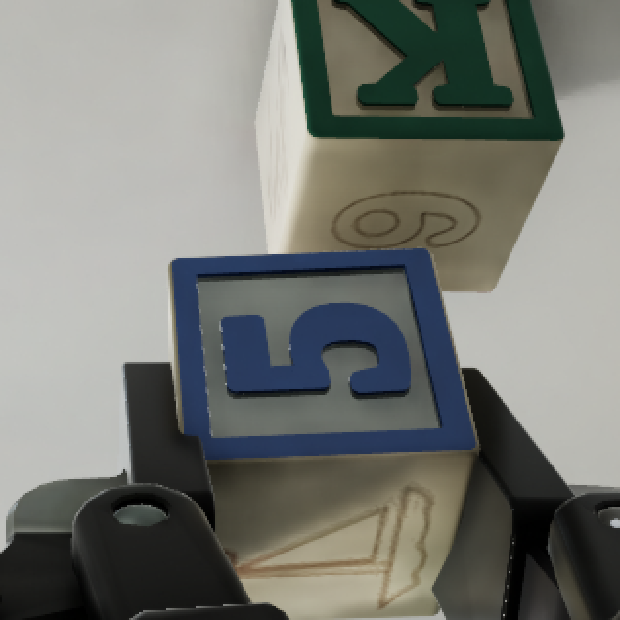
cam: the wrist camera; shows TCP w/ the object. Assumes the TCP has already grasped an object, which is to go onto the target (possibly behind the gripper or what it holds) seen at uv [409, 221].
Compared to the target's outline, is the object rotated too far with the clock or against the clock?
against
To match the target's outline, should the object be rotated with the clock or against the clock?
with
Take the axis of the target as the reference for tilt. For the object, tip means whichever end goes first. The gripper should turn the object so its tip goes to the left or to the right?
So the tip goes to the right.
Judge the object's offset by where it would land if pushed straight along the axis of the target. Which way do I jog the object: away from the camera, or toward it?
toward
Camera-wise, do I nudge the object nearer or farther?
nearer
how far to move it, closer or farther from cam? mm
closer, 3.4 mm
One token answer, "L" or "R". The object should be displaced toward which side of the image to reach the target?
R
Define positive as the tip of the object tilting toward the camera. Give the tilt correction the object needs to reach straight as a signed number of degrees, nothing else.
8.8
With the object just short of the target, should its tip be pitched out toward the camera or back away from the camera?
Out toward the camera
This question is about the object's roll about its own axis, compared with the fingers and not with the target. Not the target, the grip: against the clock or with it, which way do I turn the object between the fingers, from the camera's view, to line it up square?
with
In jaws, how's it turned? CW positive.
-4.4°
